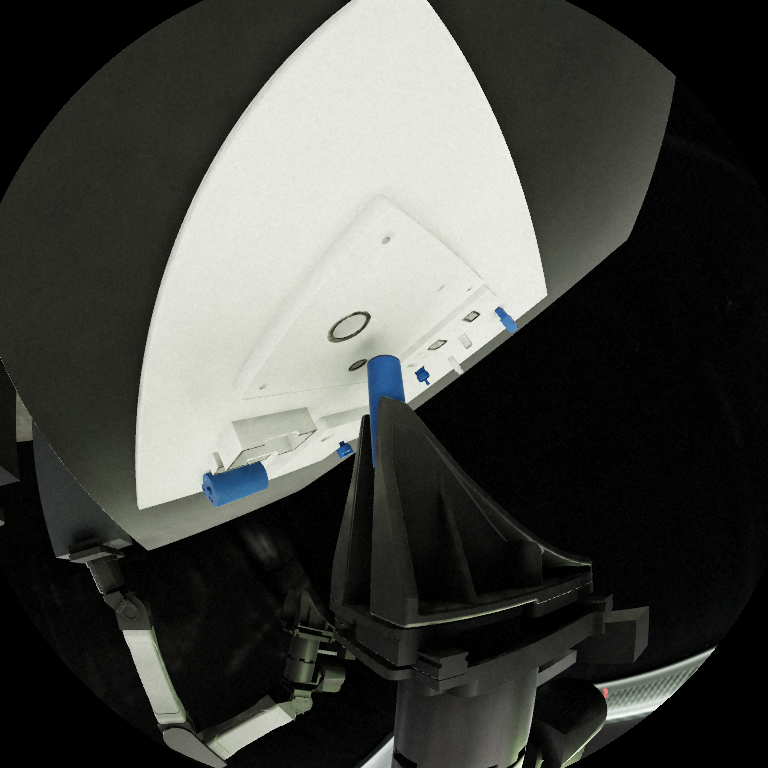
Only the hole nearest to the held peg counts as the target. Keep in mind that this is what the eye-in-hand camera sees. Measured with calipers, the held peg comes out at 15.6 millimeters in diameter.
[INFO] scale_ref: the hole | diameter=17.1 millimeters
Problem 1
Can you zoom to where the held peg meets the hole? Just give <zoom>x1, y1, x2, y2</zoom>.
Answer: <zoom>320, 310, 440, 430</zoom>
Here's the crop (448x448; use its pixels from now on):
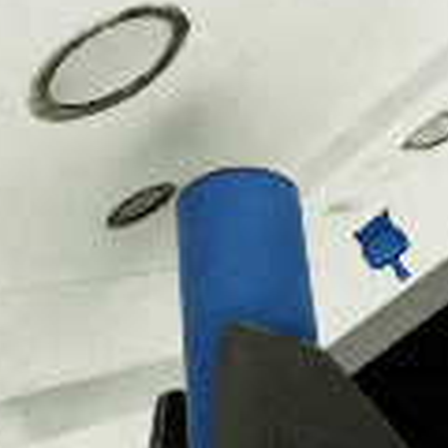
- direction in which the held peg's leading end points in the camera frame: [-0.08, -0.86, 0.50]
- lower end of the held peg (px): (237, 201)
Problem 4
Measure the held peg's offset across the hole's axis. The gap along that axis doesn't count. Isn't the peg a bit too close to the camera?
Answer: No
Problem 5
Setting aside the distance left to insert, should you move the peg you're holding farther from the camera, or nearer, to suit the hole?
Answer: Nearer
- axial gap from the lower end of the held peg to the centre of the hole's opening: 20.2 mm
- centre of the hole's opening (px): (111, 64)
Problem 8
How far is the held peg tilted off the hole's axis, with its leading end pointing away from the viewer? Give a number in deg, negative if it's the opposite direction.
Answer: 19
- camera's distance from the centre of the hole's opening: 13.4 cm
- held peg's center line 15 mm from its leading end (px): (247, 306)
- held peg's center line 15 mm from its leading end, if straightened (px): (300, 301)
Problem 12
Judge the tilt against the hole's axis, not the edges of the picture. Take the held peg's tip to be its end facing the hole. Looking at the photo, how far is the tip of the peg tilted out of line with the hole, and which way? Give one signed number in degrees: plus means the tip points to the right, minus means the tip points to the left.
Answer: 22°
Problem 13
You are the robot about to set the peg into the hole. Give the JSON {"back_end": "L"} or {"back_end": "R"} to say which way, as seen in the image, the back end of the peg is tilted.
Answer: {"back_end": "L"}
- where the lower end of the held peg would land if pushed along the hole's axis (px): (159, 75)
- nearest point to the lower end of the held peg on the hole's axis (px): (193, 198)
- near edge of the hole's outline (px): (92, 36)
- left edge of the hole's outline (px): (51, 102)
